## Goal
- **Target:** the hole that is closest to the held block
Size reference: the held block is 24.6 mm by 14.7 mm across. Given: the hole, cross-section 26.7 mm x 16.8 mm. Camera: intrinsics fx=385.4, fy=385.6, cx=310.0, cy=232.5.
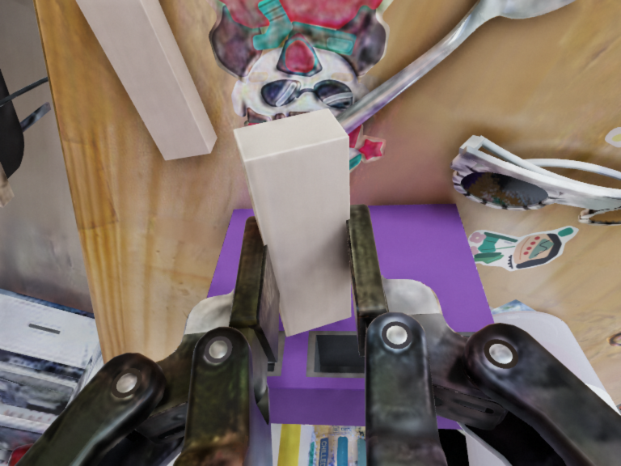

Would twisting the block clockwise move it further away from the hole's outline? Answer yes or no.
No

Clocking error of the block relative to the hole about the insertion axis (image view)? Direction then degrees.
CCW 20 deg

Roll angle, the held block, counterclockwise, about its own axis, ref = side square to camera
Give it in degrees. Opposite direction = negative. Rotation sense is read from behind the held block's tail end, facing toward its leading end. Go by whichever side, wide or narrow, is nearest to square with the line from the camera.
11

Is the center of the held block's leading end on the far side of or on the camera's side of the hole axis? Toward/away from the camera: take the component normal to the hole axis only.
Far side

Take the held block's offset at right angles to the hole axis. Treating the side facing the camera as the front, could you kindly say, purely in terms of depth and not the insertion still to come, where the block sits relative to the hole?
Behind it

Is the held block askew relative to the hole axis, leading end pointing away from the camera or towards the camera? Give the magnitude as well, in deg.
Away, 1°

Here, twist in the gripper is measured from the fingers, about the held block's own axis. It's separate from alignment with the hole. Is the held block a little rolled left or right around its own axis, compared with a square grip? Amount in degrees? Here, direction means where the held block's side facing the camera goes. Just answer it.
Right, 16°

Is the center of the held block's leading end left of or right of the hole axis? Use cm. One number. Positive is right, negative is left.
-1.17
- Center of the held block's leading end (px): (313, 310)
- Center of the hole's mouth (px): (347, 353)
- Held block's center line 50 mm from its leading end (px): (299, 211)
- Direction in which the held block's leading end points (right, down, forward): [0.08, 0.70, 0.71]
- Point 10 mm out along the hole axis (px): (346, 340)
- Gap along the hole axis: 2.63 cm
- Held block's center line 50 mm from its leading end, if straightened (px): (299, 209)
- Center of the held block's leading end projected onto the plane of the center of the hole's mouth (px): (318, 346)
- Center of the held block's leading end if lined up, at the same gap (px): (345, 317)
